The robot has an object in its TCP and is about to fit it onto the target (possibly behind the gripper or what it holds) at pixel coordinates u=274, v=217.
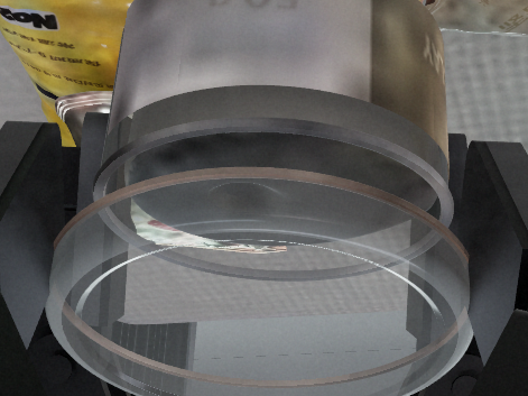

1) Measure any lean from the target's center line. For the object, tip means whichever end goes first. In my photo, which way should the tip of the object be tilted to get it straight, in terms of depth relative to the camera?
Toward the camera
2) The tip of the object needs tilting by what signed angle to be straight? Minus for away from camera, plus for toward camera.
+8°
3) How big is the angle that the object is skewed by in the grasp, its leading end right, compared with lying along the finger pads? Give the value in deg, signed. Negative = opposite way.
1
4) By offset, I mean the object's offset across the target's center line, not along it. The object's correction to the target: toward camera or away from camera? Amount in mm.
Away from camera, 10.6 mm.
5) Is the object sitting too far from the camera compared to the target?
No
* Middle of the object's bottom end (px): (263, 290)
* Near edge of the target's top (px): (278, 128)
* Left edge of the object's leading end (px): (49, 280)
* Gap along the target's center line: 17.0 mm
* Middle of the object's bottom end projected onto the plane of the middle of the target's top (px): (268, 188)
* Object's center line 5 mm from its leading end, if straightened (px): (261, 322)
